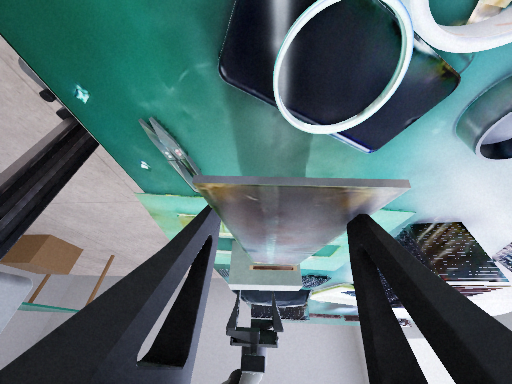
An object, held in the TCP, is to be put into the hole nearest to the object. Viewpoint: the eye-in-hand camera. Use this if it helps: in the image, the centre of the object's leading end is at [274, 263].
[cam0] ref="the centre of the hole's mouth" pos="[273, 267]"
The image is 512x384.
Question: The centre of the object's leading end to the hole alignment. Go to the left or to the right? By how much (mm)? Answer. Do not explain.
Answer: 0.1 mm right
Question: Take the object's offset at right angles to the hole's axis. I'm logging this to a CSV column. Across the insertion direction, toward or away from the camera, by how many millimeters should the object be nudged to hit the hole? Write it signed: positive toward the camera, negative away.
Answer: -6.9
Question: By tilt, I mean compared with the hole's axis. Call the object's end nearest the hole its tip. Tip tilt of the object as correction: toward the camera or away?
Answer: As correction, the tip should be tilted 12.3° toward the camera.
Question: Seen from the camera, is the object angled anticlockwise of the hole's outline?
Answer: No
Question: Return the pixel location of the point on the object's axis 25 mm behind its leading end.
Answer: [275, 261]
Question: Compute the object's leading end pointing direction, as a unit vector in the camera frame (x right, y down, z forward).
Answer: [0.06, 0.44, 0.90]
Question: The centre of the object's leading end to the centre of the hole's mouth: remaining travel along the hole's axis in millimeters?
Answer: Can't tell exactly at this size: roughly 33 to 71 mm. A closer look would help.
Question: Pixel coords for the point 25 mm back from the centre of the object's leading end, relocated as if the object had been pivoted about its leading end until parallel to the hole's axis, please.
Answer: [276, 257]
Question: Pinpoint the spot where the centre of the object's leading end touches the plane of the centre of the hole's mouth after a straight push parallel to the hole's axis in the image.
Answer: [272, 271]
